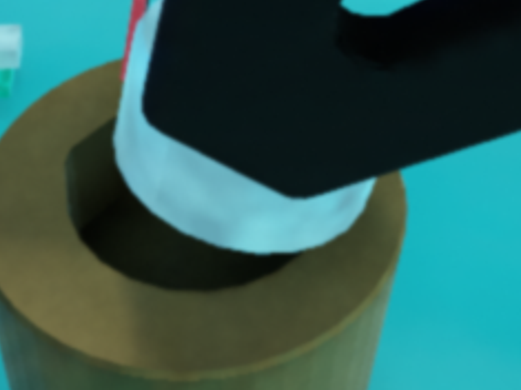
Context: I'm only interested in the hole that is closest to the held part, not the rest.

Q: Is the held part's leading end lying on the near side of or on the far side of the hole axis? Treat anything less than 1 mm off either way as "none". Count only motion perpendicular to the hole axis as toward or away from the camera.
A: none

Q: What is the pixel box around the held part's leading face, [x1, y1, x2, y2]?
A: [113, 72, 368, 253]

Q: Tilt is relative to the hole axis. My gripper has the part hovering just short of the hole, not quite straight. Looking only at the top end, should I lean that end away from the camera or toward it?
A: Toward the camera.

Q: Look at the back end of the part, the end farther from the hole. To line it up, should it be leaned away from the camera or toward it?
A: Toward it

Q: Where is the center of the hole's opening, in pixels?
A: (196, 180)

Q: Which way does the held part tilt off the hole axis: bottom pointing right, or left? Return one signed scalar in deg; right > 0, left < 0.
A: -10.6

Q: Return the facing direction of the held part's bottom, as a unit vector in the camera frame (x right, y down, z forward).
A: [-0.26, 0.80, 0.55]

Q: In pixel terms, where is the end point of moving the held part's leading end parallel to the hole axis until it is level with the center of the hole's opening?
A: (243, 178)

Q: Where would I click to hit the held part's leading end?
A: (244, 153)

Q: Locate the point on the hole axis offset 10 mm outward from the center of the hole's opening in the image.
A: (196, 102)

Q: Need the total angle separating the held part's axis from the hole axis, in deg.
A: 11.4°
